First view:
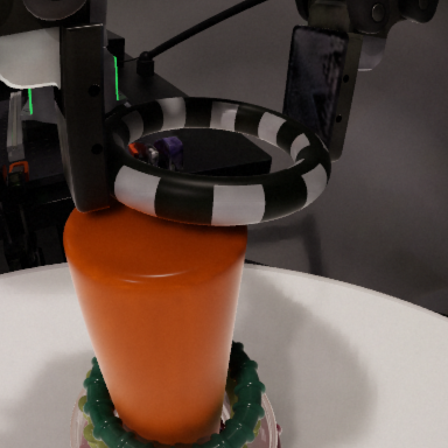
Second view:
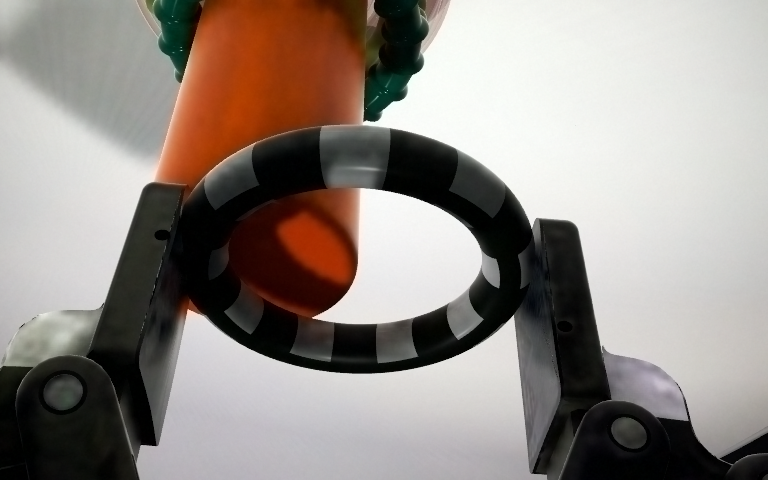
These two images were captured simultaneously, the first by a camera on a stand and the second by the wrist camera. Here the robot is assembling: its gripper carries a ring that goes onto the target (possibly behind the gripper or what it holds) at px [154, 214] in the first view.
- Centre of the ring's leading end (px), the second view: (356, 242)
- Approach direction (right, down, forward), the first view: [-0.16, 0.78, 0.61]
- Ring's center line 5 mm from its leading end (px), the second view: (355, 265)

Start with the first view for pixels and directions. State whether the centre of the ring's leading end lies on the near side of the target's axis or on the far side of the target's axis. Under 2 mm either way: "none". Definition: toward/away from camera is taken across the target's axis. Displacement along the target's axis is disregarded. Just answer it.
Far side
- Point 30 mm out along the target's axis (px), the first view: (156, 71)
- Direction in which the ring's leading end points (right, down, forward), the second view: [0.01, -0.77, 0.64]
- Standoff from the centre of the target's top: 2 mm

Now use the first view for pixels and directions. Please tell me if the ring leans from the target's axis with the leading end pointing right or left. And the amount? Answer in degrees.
Left, 1°
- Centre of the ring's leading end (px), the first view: (209, 163)
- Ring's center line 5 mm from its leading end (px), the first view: (210, 145)
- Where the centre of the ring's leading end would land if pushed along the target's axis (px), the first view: (208, 171)
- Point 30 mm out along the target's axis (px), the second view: (224, 416)
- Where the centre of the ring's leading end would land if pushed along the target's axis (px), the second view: (356, 232)
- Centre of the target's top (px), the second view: (246, 271)

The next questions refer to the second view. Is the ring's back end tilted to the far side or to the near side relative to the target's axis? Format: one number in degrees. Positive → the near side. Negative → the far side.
-1
